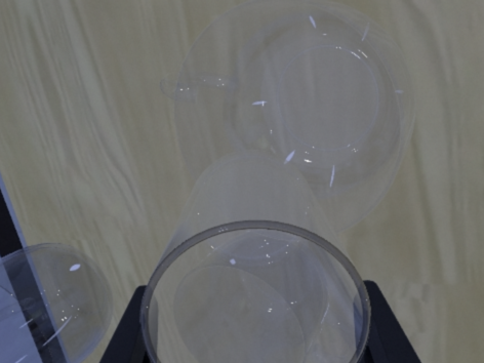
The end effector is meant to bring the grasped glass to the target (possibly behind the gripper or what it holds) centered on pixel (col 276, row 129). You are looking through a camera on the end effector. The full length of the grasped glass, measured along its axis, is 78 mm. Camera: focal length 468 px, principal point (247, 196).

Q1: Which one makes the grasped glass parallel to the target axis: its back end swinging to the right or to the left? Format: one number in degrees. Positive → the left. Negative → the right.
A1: +26
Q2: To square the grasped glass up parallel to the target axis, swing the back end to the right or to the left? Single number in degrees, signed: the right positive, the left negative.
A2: -26
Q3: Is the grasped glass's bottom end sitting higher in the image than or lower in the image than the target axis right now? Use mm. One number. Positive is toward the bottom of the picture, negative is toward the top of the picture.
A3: +26.0
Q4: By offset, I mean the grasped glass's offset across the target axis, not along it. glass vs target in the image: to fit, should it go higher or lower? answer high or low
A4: high
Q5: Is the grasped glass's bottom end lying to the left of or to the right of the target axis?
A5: Left
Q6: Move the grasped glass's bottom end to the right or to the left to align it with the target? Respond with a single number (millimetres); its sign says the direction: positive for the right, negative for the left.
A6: +1.2
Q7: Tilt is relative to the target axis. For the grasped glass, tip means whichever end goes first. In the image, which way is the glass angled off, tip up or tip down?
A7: Tip down
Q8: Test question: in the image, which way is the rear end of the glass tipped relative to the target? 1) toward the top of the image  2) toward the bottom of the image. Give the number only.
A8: 1
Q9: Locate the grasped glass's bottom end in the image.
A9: (251, 207)
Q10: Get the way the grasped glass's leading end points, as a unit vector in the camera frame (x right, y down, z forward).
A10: [0.00, -0.34, 0.94]
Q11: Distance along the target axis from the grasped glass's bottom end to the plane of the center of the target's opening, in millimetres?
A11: 21.7 mm
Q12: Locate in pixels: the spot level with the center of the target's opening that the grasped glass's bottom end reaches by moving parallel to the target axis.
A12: (272, 188)
